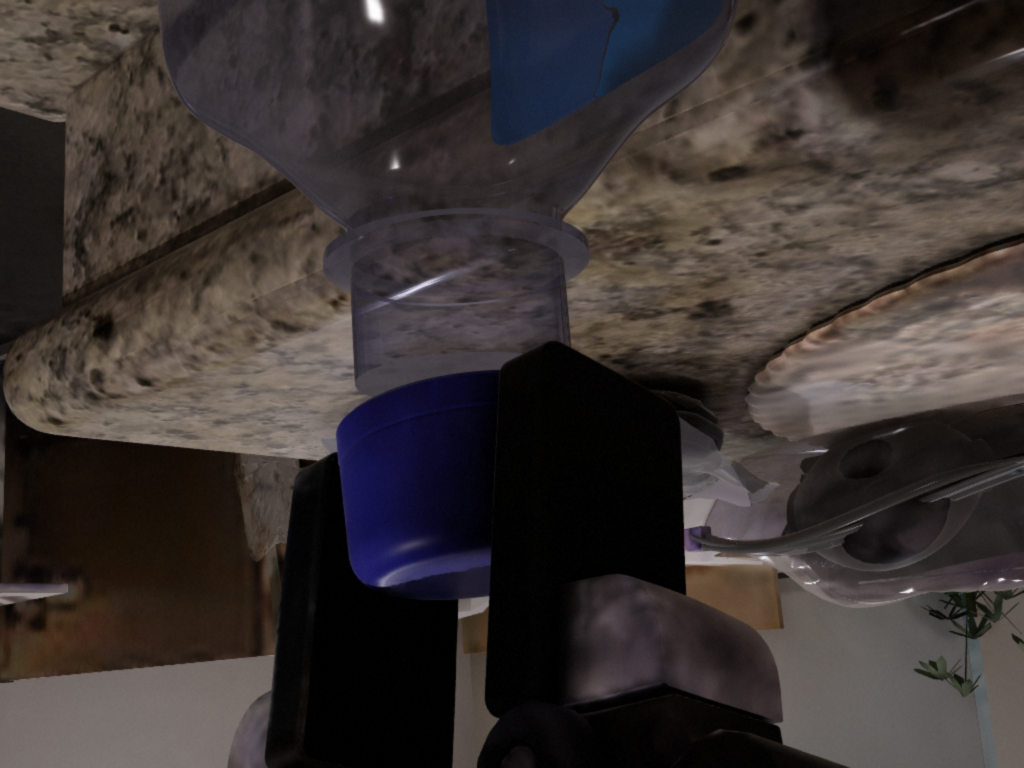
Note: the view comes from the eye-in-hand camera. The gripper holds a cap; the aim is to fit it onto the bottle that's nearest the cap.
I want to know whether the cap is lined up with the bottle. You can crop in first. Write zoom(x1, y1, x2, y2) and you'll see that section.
zoom(280, 330, 680, 730)
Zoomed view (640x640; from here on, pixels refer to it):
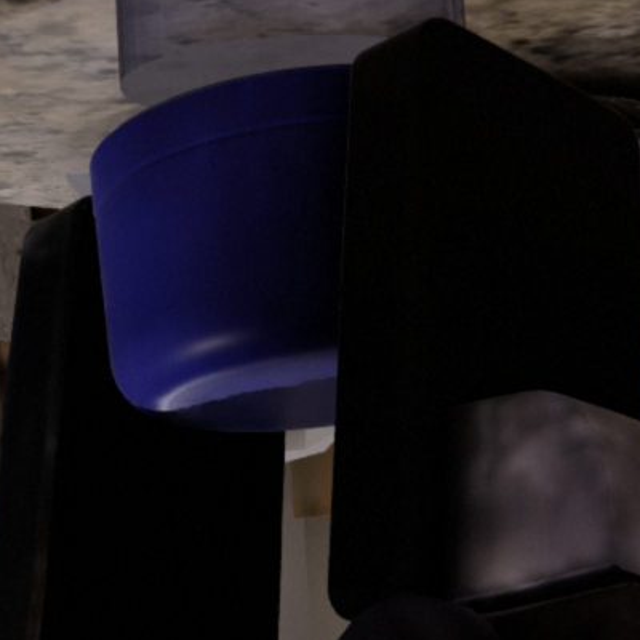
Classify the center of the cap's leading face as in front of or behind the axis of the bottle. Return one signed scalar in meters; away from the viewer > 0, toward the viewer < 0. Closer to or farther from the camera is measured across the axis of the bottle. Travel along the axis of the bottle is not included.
-0.0005
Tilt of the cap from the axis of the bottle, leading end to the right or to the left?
left
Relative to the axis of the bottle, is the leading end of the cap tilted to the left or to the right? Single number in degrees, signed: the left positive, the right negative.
4
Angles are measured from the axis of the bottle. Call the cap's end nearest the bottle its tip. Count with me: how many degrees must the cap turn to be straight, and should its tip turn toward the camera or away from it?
8 degrees, toward the camera.
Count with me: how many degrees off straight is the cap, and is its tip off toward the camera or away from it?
8 degrees, away from the camera.
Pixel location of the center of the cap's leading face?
(301, 144)
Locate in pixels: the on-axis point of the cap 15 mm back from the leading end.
(327, 342)
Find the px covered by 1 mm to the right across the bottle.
13.5
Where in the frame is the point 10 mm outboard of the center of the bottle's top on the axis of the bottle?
(303, 214)
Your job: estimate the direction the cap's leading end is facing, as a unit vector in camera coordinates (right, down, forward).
[-0.13, -0.92, 0.37]
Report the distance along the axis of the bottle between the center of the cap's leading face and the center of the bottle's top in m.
0.0049 m
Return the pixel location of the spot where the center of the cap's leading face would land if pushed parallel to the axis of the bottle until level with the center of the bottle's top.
(297, 79)
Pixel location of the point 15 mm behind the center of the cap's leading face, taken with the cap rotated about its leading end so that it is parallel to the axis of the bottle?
(313, 349)
